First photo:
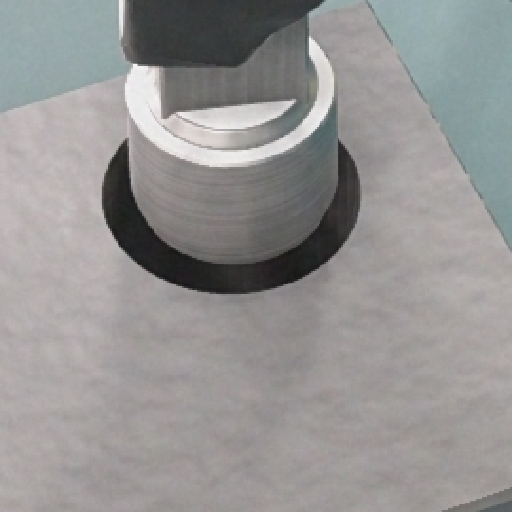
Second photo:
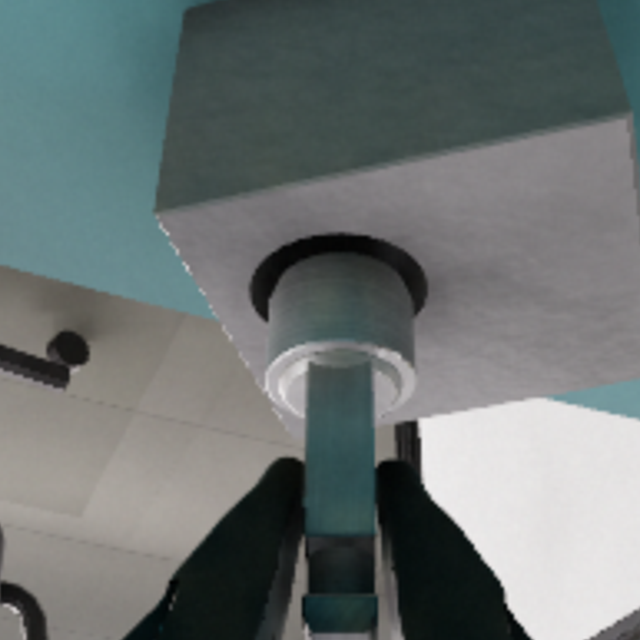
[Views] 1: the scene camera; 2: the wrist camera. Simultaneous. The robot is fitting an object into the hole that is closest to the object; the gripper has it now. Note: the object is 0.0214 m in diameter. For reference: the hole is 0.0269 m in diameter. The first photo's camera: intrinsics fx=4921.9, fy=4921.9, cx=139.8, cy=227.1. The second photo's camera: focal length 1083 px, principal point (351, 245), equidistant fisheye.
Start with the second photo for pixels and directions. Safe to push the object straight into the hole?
Yes. It's lined up and straight, so guide it straight in.
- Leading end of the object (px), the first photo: (234, 194)
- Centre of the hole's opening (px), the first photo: (231, 193)
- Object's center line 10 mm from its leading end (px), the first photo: (232, 129)
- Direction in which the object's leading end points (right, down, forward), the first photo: [0.04, 0.65, 0.76]
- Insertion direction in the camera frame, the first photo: [0.02, 0.64, 0.77]
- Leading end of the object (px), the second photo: (340, 293)
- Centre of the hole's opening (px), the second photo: (338, 293)
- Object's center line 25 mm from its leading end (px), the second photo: (340, 436)
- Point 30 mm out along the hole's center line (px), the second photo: (341, 466)
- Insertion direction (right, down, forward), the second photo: [-0.02, -0.75, 0.66]
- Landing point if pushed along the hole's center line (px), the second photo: (340, 291)
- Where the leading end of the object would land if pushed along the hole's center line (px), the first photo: (234, 195)

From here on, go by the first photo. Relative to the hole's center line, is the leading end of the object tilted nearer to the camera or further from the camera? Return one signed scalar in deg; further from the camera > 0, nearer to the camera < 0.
-1

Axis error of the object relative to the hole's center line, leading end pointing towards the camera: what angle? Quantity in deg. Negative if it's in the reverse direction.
+1
